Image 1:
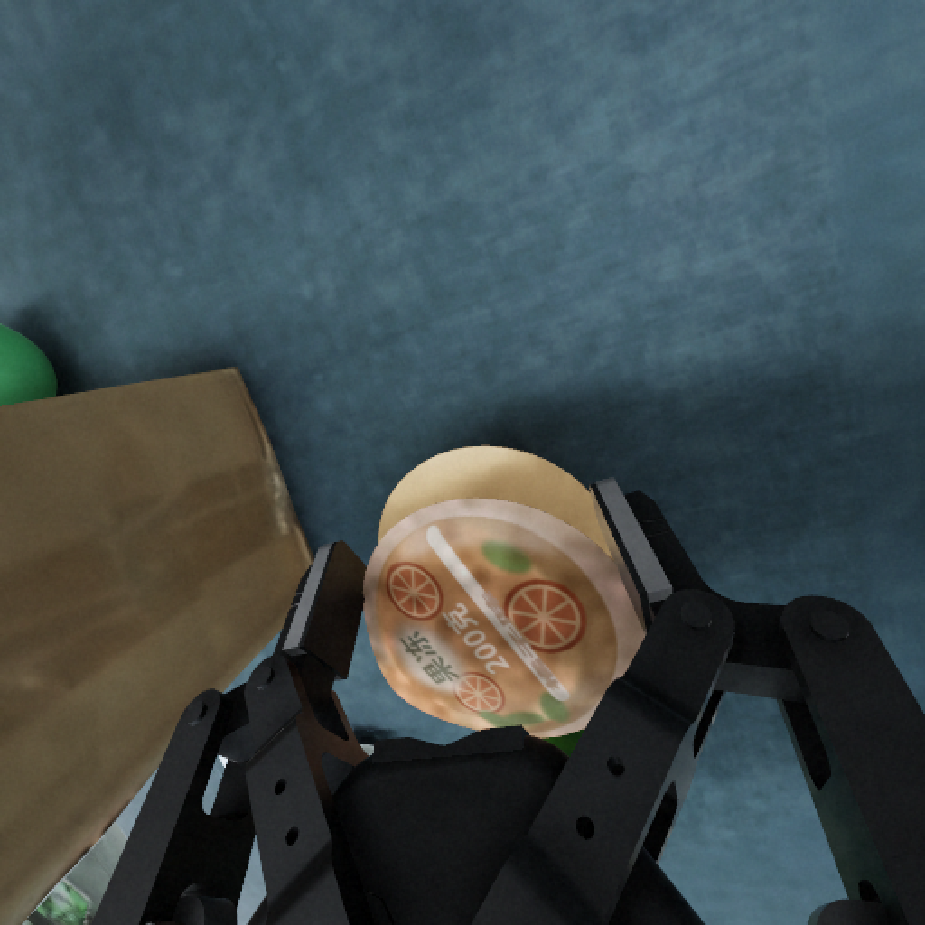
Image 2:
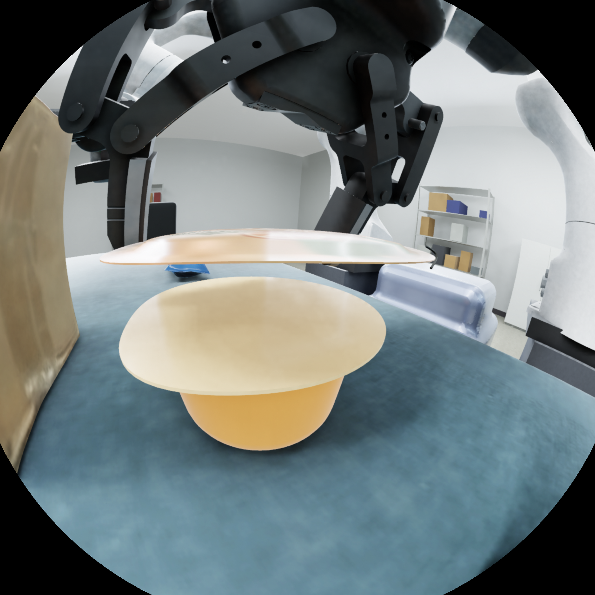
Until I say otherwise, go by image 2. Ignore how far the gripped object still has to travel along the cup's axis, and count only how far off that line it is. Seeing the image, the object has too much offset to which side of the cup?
The right
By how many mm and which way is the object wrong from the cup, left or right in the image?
5.5 mm right
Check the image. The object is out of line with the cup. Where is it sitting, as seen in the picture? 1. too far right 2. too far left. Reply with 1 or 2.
1
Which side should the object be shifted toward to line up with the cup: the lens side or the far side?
the far side
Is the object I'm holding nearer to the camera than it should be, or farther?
It's nearer than it should be.
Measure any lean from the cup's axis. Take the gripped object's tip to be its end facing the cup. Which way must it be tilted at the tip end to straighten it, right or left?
left
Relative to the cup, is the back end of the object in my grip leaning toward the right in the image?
No
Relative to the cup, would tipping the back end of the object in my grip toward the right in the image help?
Yes
